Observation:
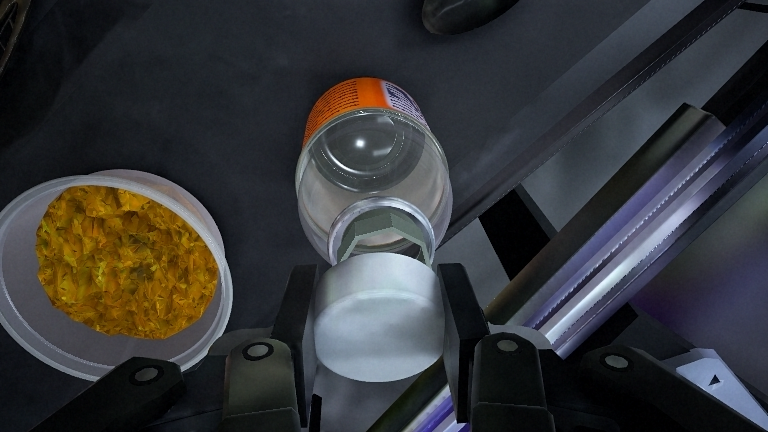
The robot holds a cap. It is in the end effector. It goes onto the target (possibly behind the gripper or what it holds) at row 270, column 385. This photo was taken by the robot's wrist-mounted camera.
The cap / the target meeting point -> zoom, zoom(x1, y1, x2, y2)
zoom(240, 160, 490, 410)
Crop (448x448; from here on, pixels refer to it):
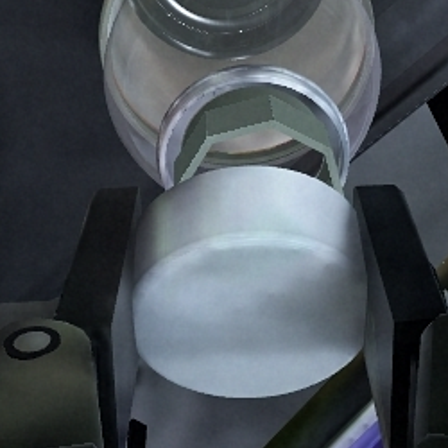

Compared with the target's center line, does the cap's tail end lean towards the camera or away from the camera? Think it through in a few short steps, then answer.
Leading end at [247, 251]
10 mm back along its center line: [251, 305]
If it were straight, that would be at [251, 291]
The difference has a component of 15.4 px away from the camera
At about 6.04 px/mm, that's 15.4 / 6.04 = 2.5 mm
Its tail end leans asin(2.5 / 10) = 14° that way, so its leading end points towards the camera
So: Away

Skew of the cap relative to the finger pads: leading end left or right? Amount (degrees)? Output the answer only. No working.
Left, 1°

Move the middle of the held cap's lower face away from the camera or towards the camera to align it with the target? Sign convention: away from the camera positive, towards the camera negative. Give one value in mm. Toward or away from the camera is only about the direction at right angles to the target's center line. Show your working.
Leading end at [247, 251], target at [261, 198]
Gap along the axis ≈ 23.0 mm
Pushed straight on, it lands at [240, 176]
Its miss has a component of 24.0 px towards the camera
Scale that way ≈ 5.26 px/mm
Offset = 24.0 / 5.26 = 4.6 mm
So: 4.6

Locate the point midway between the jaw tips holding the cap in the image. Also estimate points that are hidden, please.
[249, 246]

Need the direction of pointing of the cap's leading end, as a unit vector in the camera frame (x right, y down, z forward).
[-0.05, -0.63, 0.77]
